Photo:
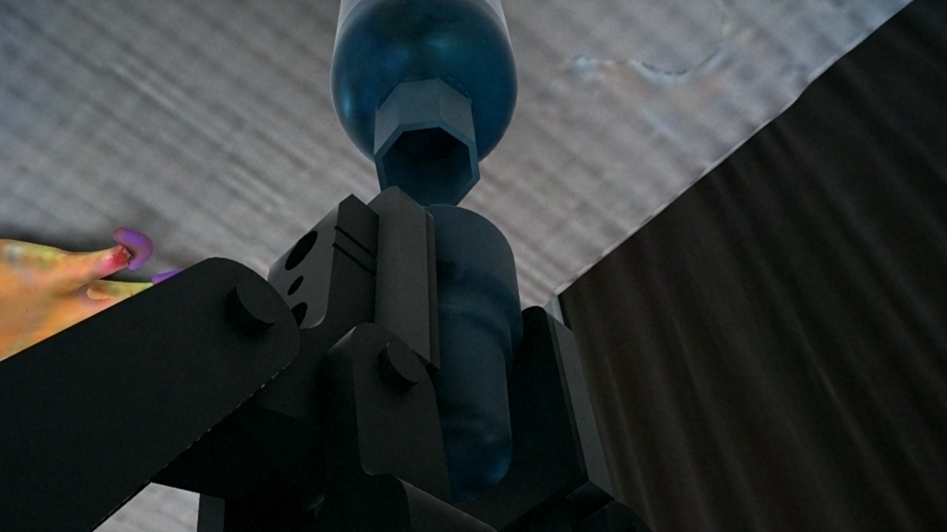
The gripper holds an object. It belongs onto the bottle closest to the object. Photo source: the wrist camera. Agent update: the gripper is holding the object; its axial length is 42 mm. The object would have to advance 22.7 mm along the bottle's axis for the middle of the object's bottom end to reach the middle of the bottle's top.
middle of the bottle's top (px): (428, 167)
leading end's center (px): (440, 269)
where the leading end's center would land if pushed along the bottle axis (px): (436, 197)
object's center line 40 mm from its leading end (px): (447, 455)
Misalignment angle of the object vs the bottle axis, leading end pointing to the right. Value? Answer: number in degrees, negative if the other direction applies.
1
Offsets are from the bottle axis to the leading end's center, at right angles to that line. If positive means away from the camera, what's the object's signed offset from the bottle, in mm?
+6.1 mm
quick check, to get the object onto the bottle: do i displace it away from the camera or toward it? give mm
toward the camera, 6.1 mm
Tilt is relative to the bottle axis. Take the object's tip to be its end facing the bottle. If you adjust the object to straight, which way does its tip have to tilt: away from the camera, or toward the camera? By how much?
Away from the camera, 2 degrees
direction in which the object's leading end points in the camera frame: [-0.05, -0.58, 0.81]
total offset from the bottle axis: 0.0062 m
